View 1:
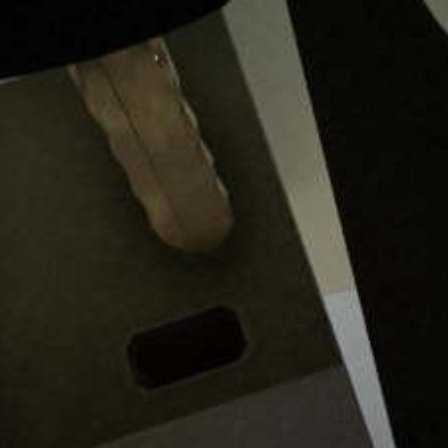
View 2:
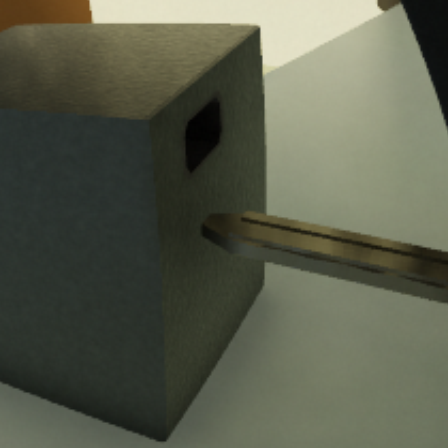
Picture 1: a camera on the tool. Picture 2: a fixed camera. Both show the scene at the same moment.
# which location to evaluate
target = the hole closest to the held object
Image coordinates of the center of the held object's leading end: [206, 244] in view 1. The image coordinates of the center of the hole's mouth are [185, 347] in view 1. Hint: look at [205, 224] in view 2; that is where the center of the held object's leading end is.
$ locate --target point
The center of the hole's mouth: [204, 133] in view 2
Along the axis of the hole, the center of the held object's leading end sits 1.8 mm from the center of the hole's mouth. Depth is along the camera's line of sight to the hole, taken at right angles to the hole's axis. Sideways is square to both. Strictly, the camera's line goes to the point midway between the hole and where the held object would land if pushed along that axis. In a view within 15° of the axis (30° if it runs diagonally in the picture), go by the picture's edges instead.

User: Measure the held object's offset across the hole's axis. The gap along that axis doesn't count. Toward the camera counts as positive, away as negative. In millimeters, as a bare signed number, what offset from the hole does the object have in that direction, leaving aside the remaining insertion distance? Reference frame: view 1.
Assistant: -8.5
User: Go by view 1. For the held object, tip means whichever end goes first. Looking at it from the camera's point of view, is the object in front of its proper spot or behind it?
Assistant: behind
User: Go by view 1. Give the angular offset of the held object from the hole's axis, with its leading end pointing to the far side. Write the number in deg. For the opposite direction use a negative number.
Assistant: -2
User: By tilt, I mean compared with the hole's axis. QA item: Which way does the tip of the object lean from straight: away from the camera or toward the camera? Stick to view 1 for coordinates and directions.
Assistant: The tip leans 2° toward the camera.
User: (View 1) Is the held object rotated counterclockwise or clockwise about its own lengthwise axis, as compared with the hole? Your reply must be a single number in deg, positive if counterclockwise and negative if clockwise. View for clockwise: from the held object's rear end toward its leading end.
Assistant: -4
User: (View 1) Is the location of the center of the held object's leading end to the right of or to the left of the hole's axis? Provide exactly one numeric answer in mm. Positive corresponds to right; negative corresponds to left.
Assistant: 6.7
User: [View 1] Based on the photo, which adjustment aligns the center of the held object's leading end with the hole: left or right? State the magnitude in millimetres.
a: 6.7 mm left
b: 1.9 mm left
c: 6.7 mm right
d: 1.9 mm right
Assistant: a
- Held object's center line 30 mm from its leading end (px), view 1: [127, 78]
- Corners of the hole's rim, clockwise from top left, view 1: [123, 339], [232, 301], [250, 356], [137, 394]
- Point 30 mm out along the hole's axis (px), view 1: [105, 209]
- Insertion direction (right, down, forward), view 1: [0.23, 0.44, 0.87]
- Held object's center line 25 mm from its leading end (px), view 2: [409, 268]
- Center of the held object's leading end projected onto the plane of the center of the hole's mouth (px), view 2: [192, 222]
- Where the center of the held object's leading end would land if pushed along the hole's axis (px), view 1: [209, 251]
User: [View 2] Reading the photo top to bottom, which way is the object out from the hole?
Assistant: Toward the bottom
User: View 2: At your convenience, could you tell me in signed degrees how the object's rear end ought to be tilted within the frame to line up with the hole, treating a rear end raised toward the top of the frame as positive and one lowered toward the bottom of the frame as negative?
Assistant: +2°
